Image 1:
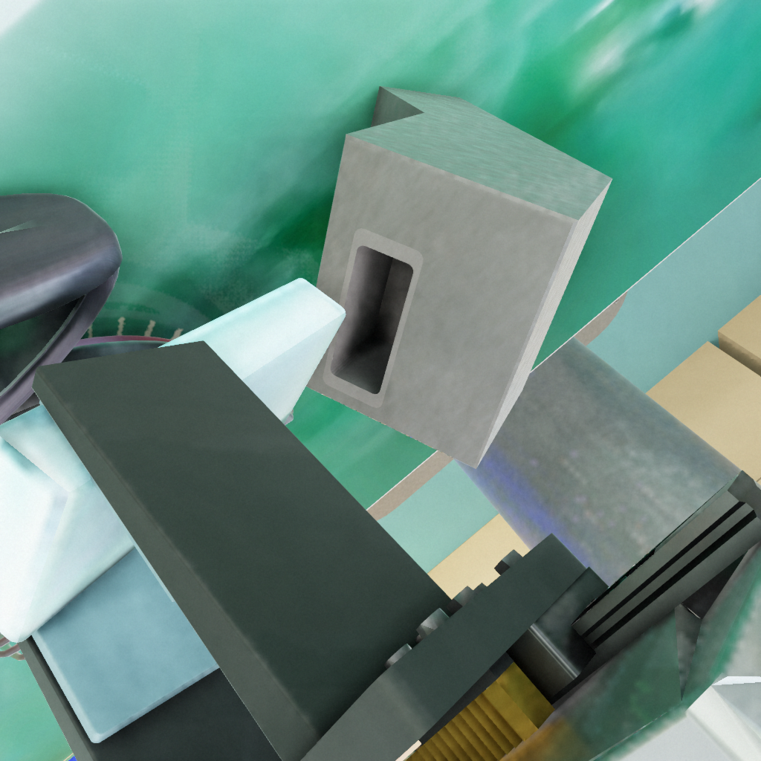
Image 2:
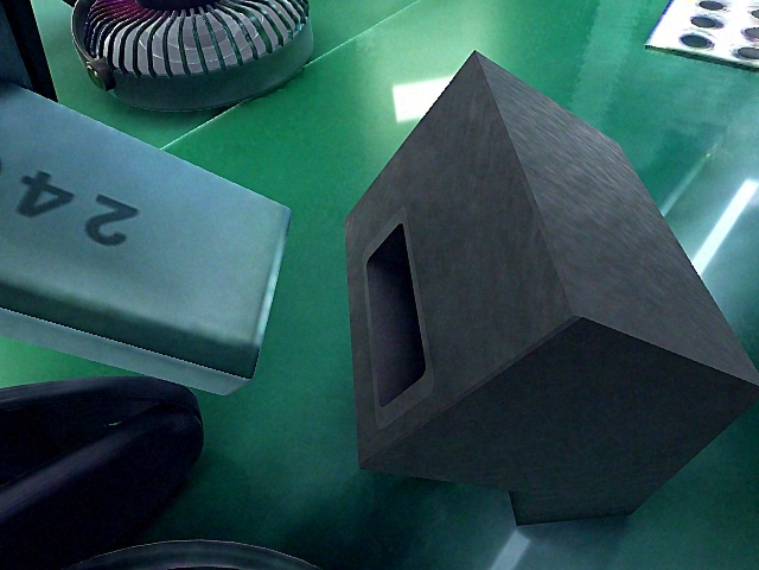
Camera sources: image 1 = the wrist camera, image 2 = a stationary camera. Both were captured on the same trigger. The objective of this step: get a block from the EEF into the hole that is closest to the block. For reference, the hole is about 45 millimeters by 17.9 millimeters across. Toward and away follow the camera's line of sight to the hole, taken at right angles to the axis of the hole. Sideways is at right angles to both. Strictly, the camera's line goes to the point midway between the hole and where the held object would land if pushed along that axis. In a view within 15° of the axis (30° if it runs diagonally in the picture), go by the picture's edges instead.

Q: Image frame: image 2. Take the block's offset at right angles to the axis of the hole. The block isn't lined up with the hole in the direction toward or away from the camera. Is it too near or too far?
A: Too far

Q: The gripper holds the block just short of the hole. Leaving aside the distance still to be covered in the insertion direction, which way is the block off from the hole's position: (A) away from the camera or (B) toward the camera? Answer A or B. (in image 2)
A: A

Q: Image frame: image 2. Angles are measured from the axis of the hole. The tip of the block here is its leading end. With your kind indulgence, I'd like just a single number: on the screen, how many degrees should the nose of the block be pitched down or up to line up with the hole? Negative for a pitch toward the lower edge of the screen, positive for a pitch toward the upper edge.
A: +4°

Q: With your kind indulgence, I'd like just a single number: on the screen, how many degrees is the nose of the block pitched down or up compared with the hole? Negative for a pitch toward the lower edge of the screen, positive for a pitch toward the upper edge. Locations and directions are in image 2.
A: -4°

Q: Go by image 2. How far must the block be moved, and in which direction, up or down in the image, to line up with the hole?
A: 6.6 mm up

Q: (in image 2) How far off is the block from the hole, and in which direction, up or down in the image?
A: 6.6 mm down

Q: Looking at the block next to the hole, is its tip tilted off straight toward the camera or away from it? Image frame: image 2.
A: Its tip is tilted off toward the camera.
